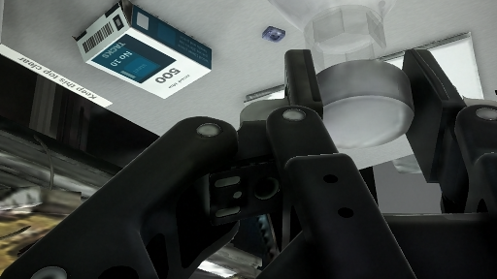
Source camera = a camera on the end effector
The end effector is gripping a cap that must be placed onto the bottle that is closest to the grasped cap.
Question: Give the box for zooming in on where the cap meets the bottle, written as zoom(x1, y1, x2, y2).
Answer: zoom(250, 0, 470, 220)
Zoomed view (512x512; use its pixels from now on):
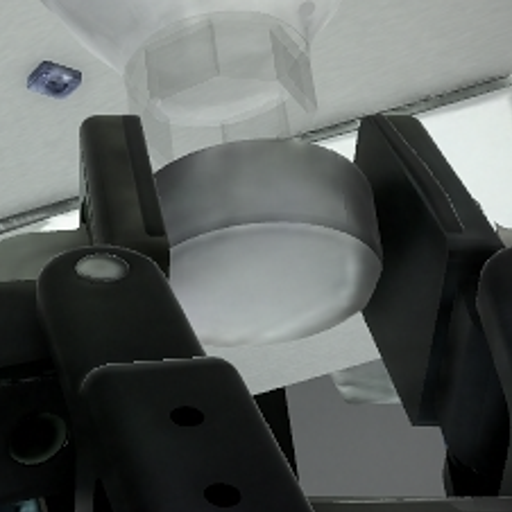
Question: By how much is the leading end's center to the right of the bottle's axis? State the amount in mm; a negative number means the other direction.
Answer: 2
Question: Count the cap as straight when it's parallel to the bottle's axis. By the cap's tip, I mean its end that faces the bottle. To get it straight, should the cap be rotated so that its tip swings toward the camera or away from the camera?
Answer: Toward the camera
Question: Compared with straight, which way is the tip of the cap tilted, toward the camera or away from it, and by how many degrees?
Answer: Away from the camera, 2°
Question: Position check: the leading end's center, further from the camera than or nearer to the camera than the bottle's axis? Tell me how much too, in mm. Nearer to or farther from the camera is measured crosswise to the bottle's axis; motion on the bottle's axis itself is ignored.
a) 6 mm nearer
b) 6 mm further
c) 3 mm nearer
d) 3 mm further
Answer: a
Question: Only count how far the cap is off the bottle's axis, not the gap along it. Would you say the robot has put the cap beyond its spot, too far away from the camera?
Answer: No
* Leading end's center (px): (247, 207)
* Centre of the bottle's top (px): (223, 125)
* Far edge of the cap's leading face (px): (254, 269)
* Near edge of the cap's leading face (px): (238, 136)
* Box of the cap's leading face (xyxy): [126, 133, 372, 270]
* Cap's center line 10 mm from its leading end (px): (255, 277)
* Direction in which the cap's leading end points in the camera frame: [0.00, -0.87, 0.49]
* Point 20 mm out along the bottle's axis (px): (240, 256)
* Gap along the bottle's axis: 17 mm
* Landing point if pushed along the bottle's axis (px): (232, 97)
